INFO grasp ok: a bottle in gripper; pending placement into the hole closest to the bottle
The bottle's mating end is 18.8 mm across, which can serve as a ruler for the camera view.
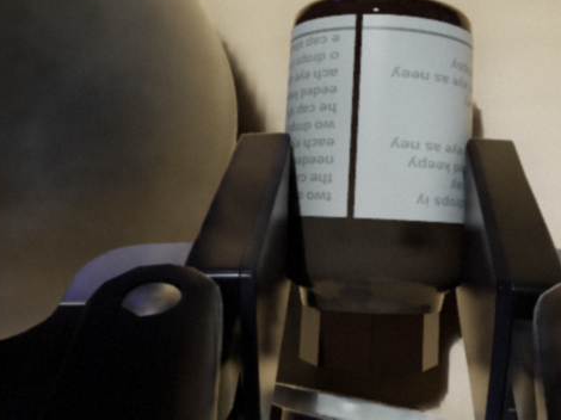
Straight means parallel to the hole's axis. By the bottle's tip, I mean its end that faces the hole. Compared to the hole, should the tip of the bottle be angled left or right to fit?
Left.

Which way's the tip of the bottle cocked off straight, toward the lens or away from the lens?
Away

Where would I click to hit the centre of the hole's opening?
[360, 399]

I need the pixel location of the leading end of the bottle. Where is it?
[368, 361]

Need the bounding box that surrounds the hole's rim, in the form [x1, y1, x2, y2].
[292, 386, 429, 414]

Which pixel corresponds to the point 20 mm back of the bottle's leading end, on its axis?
[374, 207]

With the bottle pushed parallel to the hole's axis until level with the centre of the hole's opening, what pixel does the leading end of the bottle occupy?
[361, 400]

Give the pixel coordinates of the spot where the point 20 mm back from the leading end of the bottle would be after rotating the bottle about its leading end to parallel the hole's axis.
[393, 213]

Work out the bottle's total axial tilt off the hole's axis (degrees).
12.9°
